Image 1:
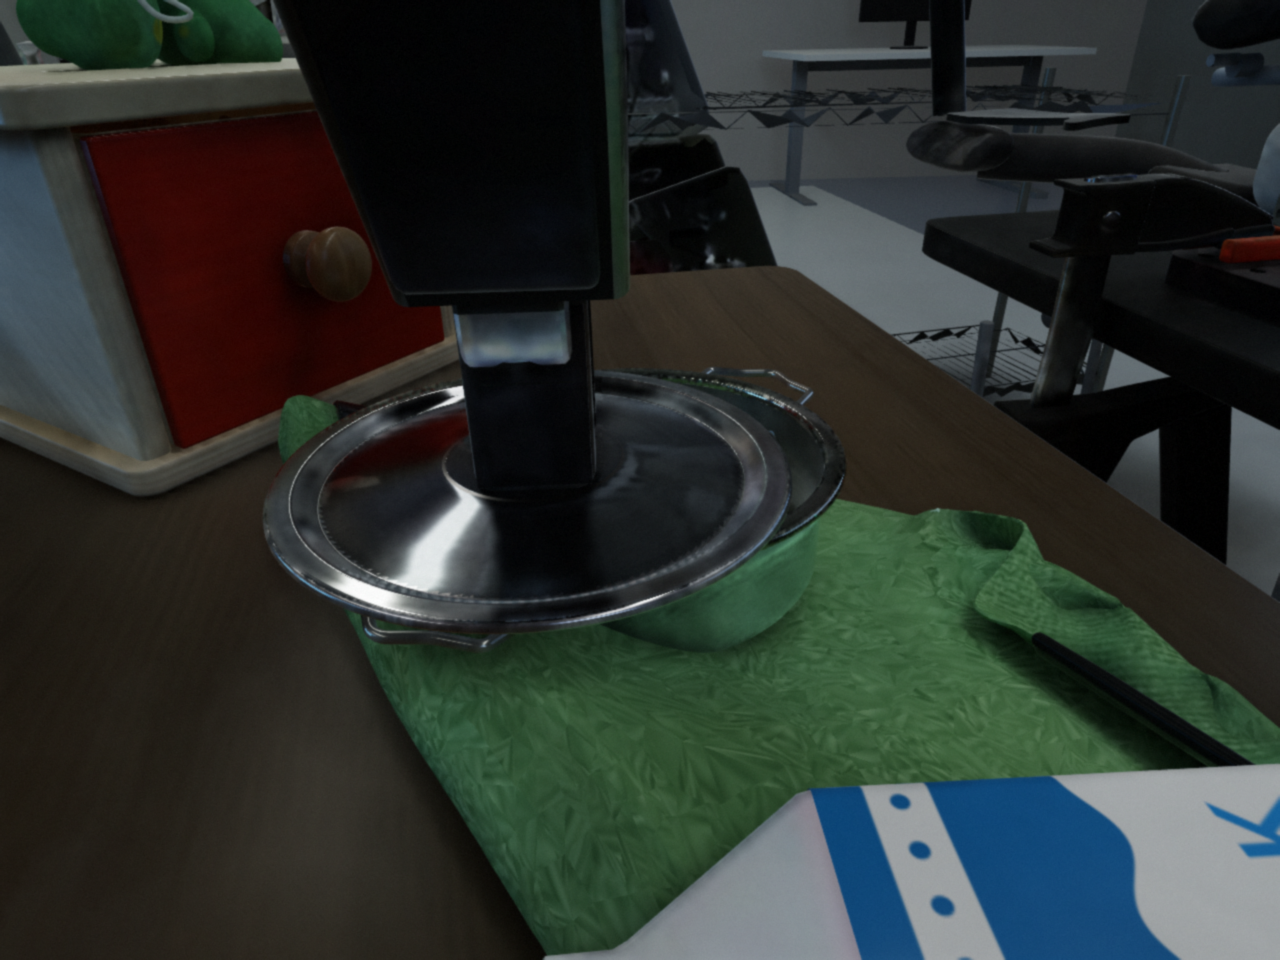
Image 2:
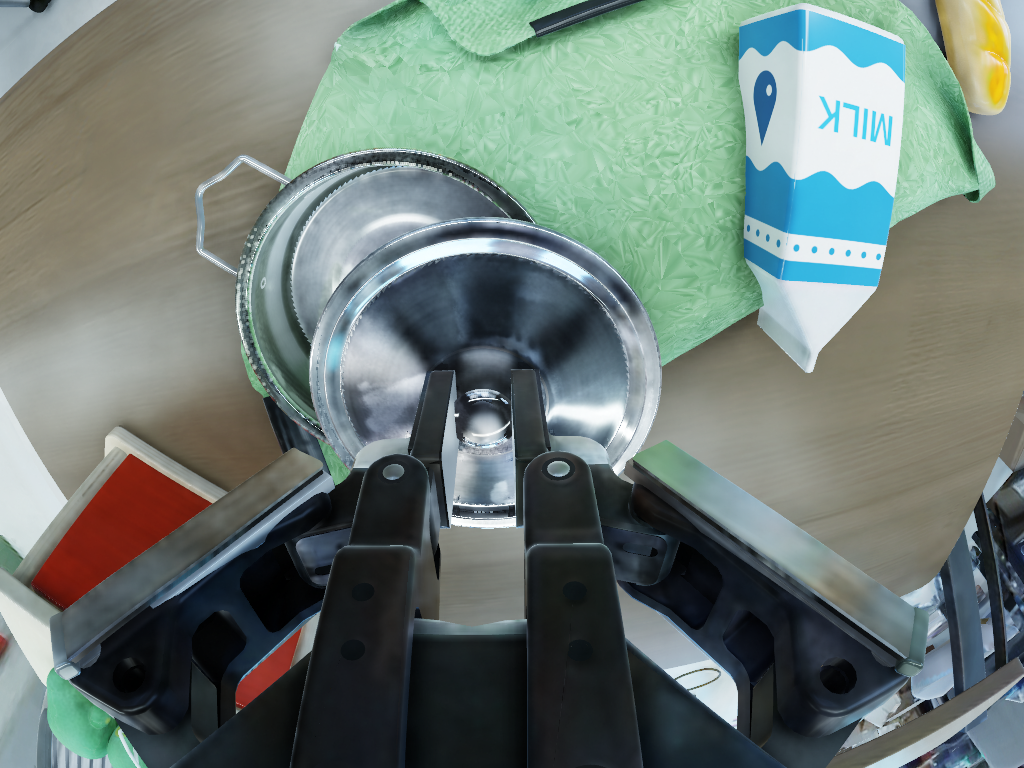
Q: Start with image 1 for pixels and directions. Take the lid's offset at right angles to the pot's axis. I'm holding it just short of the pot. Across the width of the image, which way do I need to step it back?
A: To the right.
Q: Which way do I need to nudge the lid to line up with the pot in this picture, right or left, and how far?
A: Right, 19.7 mm
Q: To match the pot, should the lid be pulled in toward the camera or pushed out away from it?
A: Pushed out
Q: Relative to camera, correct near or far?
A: Far
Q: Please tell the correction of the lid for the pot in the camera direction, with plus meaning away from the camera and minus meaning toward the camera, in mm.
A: +24.9 mm
